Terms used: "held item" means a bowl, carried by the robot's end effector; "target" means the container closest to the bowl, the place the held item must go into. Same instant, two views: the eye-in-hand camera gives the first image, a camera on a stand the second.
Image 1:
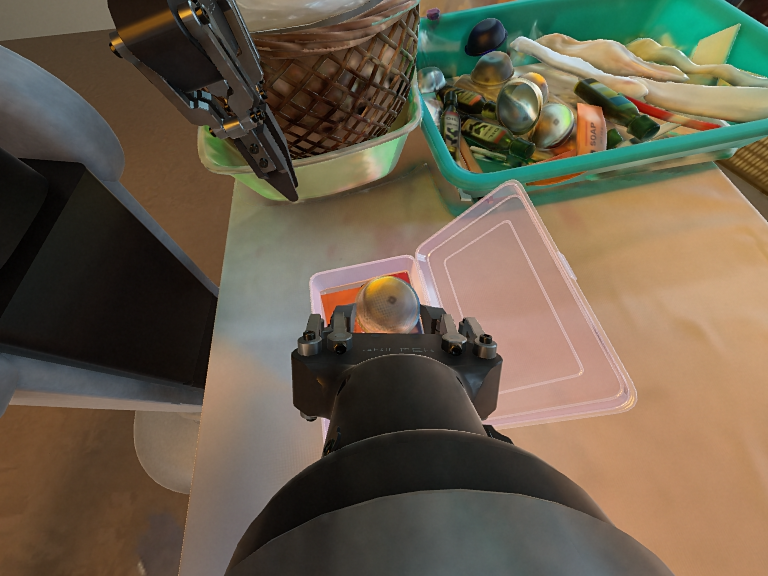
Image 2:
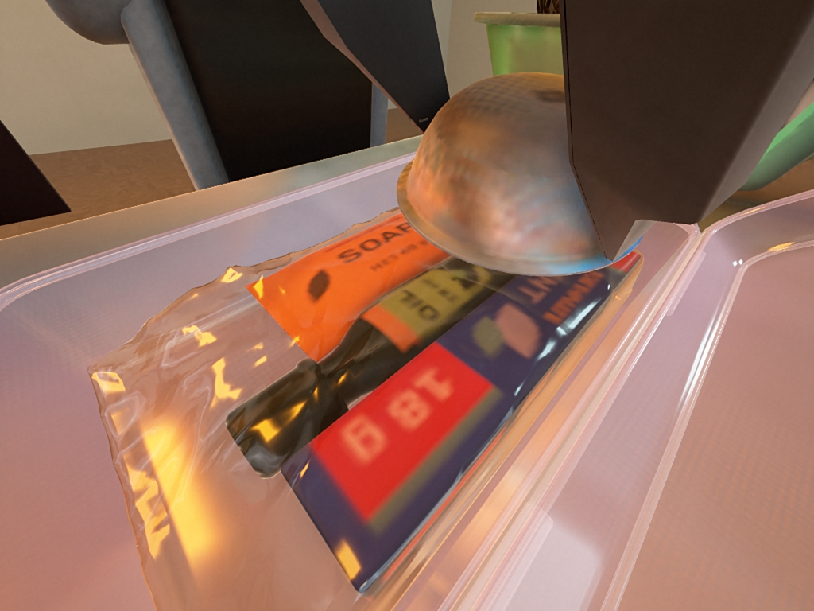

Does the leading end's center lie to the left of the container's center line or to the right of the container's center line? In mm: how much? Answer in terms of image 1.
16.3 mm right
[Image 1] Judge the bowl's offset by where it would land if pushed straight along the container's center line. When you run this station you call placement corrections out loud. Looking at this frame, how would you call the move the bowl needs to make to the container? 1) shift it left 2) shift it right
1
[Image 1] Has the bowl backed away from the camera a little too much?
Yes
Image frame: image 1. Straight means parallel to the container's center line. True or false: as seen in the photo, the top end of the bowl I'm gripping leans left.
False
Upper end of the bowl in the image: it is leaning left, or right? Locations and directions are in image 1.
right
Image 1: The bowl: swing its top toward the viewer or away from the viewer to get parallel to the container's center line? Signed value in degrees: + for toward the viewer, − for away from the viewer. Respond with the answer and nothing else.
-6.3
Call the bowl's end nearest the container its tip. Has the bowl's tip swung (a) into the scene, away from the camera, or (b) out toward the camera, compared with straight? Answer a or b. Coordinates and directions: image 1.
a
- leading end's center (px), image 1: [387, 306]
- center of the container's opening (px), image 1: [375, 340]
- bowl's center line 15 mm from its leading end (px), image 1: [388, 301]
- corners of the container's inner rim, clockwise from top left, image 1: [310, 275], [412, 254], [461, 426], [327, 455]
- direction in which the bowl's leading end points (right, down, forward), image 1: [-0.04, 0.34, 0.94]
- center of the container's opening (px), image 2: [401, 251]
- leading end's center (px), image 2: [514, 190]
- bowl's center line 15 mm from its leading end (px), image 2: [533, 124]
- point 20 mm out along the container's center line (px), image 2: [401, 173]
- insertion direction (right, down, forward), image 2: [-0.01, 0.72, 0.69]
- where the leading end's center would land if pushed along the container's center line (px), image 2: [501, 241]
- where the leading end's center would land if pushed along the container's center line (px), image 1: [388, 312]
